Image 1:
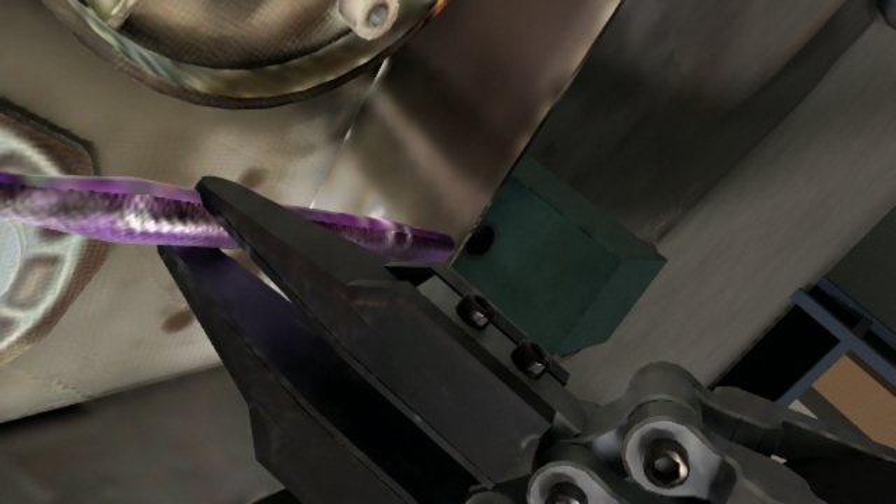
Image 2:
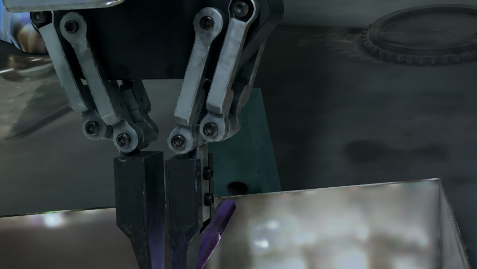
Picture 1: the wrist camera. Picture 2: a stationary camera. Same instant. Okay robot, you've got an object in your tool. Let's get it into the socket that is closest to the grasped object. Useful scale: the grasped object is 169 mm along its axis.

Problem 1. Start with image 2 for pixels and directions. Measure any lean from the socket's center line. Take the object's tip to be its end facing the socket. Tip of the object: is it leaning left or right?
Right.
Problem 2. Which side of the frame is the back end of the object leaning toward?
Left
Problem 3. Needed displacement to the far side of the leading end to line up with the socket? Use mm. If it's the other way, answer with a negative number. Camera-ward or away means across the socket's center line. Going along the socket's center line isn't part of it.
3.3
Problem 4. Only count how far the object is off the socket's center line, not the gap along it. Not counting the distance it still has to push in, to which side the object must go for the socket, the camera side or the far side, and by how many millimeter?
To the far side, 3.3 mm.
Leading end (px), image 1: (450, 250)
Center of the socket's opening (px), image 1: (479, 241)
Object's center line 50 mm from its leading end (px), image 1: (329, 236)
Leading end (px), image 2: (230, 201)
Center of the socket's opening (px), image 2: (237, 188)
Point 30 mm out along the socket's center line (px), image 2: (225, 219)
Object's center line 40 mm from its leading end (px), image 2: (204, 244)
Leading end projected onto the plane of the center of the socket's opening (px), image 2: (238, 182)
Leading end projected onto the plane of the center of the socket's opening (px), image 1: (487, 250)
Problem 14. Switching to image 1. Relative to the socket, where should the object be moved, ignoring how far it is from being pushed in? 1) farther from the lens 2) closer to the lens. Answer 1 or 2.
1
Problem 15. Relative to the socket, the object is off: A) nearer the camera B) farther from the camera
A
